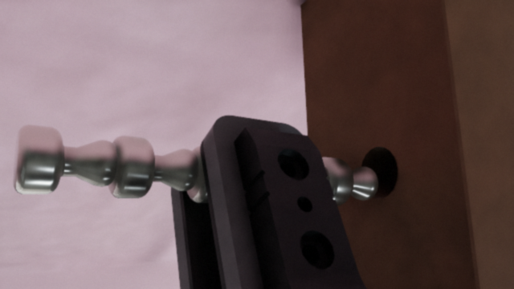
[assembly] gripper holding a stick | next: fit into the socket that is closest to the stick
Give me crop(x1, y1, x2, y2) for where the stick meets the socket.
crop(290, 100, 440, 250)
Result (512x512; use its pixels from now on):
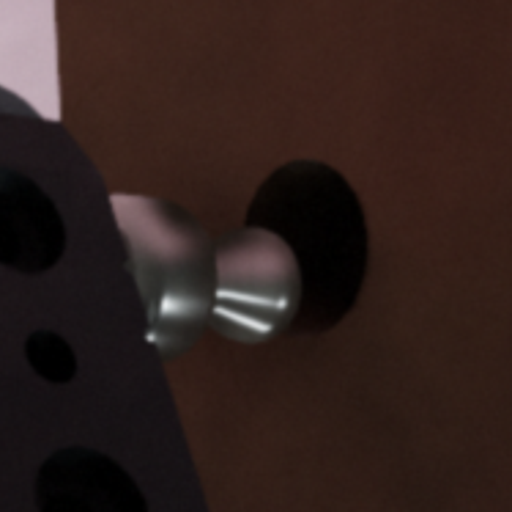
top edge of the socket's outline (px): (304, 158)
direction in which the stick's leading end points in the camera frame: [0.86, 0.08, 0.50]
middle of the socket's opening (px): (301, 248)
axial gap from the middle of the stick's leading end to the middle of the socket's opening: 4.9 mm
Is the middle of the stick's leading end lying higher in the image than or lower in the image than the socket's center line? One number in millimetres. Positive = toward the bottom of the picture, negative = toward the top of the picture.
+3.0
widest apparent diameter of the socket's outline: 178 px
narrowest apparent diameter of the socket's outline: 126 px
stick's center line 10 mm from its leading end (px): (168, 281)
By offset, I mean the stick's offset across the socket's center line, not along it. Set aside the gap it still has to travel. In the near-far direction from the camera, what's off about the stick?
It's too near the camera.
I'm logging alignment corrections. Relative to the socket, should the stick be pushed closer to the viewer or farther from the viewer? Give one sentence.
It should be pushed farther from the viewer.
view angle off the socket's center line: 47°
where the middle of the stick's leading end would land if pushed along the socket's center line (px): (317, 287)
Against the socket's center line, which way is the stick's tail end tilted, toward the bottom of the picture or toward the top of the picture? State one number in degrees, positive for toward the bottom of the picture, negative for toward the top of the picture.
0
